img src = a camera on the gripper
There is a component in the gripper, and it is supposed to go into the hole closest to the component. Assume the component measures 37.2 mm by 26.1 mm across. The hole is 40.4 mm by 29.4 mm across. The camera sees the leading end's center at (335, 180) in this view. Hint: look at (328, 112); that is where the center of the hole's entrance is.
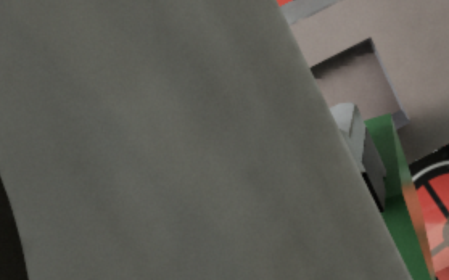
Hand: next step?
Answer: Swing the component's back end 11° right and 5° away from the camera, pivoting on its leading end. Turn it 7° counterclockwise, as seen from its back end. Move the component 4.0 mm right and 9.0 mm towards the camera. Then guide it straight in.
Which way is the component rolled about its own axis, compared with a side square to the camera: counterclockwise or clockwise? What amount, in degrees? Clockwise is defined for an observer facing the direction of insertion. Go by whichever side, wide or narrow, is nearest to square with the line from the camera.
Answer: Counterclockwise, 23°
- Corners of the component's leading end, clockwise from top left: (248, 154), (390, 112), (421, 205), (283, 244)
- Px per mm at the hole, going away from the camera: 3.2
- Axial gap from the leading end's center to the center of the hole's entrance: 20.3 mm
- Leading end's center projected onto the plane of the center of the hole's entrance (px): (324, 144)
